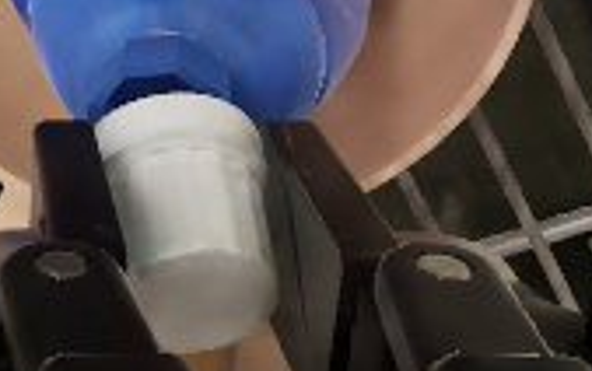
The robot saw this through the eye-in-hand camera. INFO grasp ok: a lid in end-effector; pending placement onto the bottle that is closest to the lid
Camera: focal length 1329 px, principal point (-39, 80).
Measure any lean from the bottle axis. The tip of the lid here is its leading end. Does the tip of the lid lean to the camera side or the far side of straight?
It leans to the camera side, by 13°.
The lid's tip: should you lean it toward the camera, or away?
away
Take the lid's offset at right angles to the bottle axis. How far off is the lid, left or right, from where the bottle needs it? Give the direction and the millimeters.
2 mm right
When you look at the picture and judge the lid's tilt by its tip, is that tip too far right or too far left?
The tip is too far left.
